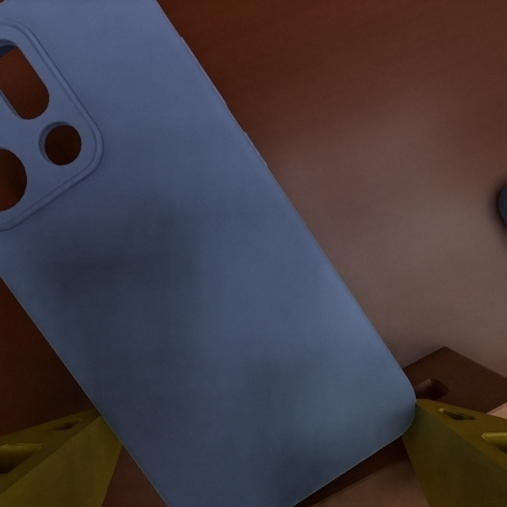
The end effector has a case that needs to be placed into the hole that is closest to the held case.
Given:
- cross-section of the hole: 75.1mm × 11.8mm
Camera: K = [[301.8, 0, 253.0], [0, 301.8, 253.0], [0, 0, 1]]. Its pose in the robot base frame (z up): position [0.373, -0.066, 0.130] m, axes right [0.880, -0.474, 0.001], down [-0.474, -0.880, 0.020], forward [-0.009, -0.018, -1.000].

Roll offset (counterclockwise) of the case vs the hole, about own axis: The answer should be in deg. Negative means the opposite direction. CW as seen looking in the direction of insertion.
-1
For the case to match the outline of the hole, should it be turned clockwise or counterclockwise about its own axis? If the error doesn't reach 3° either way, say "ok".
ok
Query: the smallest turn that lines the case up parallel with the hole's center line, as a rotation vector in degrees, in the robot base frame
[-2, 0, -6]
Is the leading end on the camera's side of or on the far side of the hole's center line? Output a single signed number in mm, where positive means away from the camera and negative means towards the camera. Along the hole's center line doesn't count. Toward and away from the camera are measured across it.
-24.3
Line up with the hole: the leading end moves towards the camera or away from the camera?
Away
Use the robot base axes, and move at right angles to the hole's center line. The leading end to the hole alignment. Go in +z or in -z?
-z
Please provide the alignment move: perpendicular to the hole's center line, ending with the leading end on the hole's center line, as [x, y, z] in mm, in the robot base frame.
[15.3, 0.0, -25.6]
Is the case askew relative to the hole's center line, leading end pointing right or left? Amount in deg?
Right, 6°
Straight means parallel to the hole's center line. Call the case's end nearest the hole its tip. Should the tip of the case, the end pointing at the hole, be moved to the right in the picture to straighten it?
No
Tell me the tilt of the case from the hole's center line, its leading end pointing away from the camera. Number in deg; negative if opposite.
1
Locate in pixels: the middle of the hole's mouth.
x=352, y=431
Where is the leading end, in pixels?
x=316, y=479
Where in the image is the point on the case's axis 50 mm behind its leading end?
x=216, y=335
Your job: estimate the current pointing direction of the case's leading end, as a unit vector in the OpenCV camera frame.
[0.56, 0.83, 0.05]
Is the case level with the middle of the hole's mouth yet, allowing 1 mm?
No
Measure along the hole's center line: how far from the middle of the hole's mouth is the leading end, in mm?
10.7 mm
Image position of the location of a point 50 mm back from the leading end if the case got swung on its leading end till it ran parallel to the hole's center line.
x=232, y=324
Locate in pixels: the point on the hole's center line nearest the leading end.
x=338, y=406
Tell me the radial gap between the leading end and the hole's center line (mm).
29.8 mm
